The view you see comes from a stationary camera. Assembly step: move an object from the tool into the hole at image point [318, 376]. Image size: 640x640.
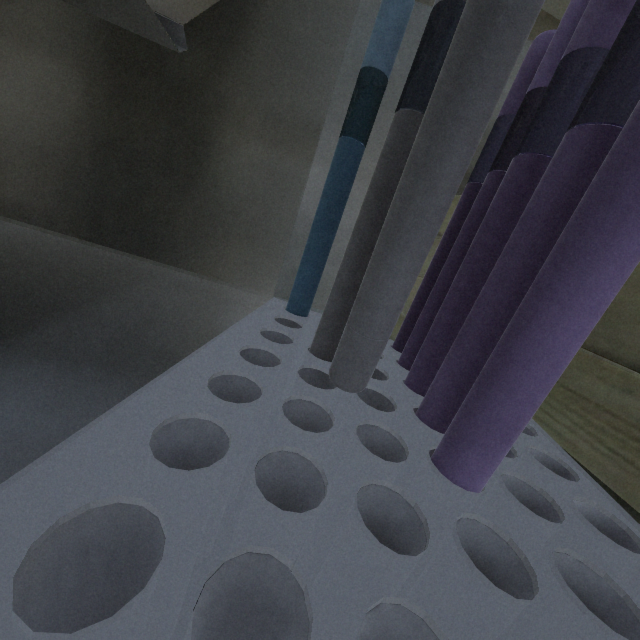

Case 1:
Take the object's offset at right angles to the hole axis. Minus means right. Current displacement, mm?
-6 mm
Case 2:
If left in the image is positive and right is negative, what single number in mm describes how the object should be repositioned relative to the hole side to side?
+6 mm
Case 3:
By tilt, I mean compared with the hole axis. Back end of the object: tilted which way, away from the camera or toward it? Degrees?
Toward the camera, 7.6°
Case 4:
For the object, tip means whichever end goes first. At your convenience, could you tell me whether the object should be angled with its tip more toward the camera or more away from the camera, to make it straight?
Toward
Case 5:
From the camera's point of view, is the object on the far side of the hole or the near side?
The near side
